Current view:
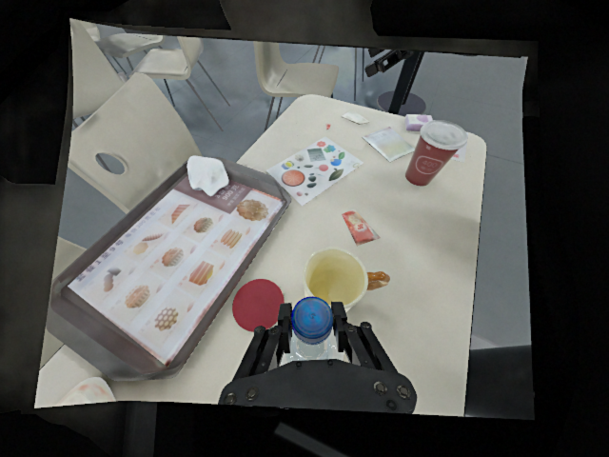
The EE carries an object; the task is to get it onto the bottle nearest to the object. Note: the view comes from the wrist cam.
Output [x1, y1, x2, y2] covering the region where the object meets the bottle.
[260, 270, 380, 390]
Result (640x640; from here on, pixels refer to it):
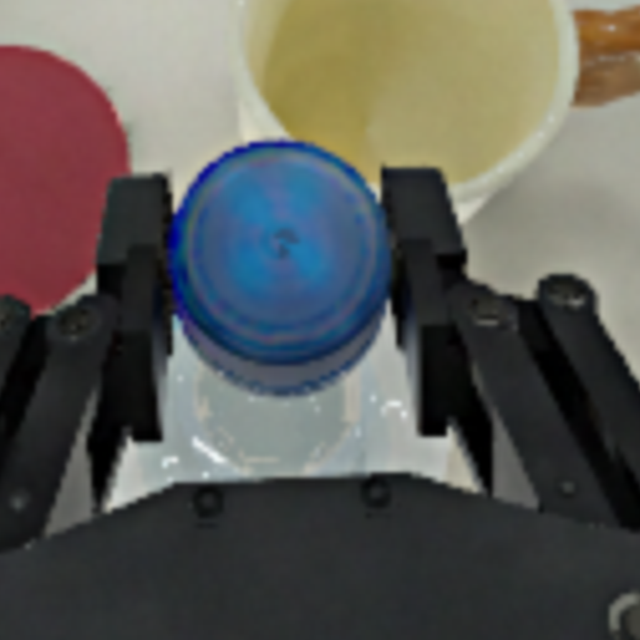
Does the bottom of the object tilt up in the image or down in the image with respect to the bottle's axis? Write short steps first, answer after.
Bottom at (279, 283)
10 mm back along its center line: (280, 259)
If it were straight, that would be at (281, 271)
The difference has a component of 13.0 px up in the image
At about 7.59 px/mm, that's 13.0 / 7.59 = 1.7 mm
Its rear end leans asin(1.7 / 10) = 10° that way, so its bottom points down in the image
Answer: Down
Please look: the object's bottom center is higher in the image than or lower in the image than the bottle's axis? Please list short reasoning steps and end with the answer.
Bottom at (279, 283), bottle at (278, 376)
Gap along the axis ≈ 10.9 mm
Pushed straight on, it lands at (277, 294)
Its miss has a component of 82.3 px up in the image
Scale that way ≈ 7.2 px/mm
Offset = 82.3 / 7.2 = 11.4 mm
Answer: Higher
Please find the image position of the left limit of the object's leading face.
(173, 284)
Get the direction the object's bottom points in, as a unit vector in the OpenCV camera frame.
[0.02, 0.67, 0.75]
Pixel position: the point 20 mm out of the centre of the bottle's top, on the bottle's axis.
(283, 363)
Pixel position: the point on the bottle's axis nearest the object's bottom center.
(281, 369)
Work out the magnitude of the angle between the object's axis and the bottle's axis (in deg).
10
